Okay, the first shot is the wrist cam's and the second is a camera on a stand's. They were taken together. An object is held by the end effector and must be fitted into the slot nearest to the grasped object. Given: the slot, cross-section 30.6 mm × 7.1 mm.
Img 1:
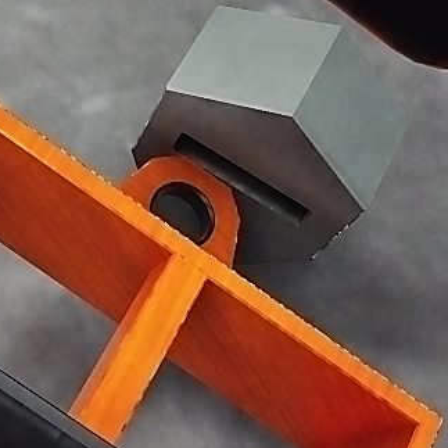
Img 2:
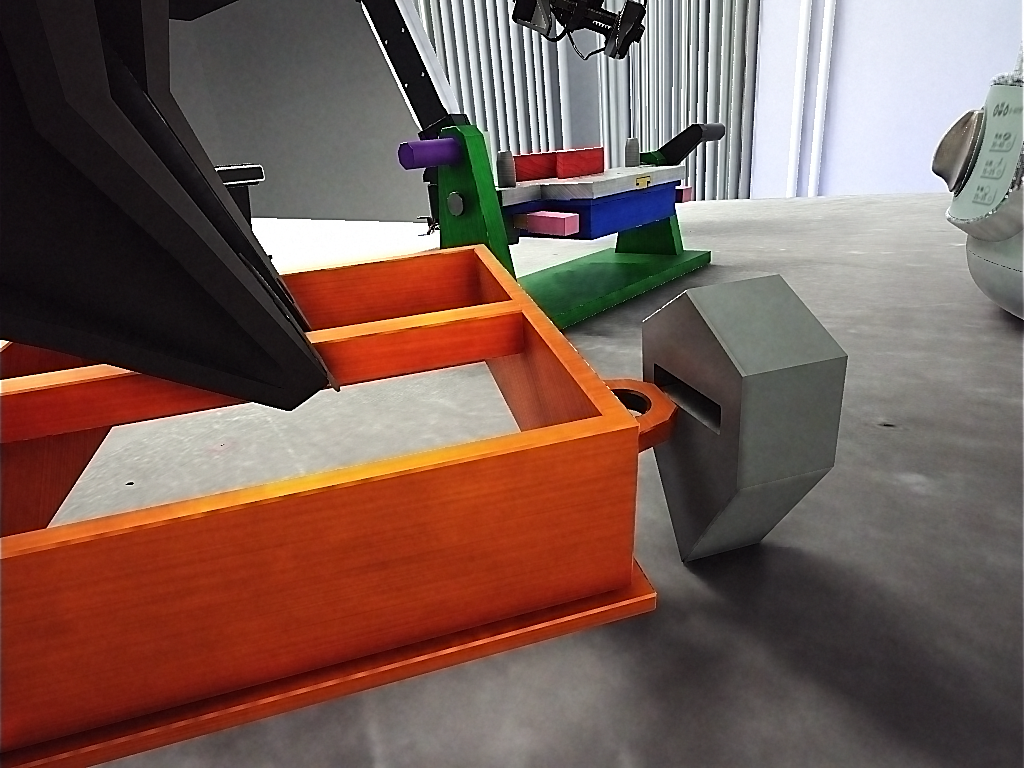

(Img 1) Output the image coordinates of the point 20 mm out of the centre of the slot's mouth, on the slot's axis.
(198, 255)
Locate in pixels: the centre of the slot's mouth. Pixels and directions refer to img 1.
(241, 179)
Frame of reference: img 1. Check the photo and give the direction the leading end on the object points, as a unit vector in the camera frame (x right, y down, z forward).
[0.48, -0.77, 0.42]
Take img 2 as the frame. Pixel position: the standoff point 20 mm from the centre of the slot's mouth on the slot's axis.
(606, 411)
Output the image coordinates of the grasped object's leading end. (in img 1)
(202, 176)
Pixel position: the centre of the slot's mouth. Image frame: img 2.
(683, 395)
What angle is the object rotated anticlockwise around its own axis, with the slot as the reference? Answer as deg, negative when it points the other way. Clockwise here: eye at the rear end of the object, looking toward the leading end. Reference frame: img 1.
-7
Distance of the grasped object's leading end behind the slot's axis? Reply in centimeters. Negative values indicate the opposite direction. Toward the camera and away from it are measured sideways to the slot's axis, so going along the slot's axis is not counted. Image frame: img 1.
0.43
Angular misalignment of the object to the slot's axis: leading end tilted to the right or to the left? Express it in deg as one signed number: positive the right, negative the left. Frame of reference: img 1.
0
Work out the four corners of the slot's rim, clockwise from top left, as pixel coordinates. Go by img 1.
(182, 131), (313, 212), (298, 226), (171, 148)
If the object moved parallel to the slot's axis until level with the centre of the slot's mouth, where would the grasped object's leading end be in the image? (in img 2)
(669, 403)
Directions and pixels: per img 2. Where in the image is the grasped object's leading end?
(665, 404)
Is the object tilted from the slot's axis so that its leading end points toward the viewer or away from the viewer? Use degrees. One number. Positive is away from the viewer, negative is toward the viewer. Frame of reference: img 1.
0
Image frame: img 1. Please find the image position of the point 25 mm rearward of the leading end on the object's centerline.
(147, 269)
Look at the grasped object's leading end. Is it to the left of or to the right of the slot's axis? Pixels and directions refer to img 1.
Left
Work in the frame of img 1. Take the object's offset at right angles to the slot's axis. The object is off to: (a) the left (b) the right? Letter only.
a
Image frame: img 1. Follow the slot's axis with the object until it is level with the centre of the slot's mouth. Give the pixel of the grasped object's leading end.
(204, 172)
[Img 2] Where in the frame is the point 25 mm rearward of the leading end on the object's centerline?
(572, 423)
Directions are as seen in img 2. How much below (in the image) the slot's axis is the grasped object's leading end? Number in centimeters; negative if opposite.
0.11
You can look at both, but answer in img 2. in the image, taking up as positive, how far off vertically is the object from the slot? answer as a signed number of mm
-1.1 mm
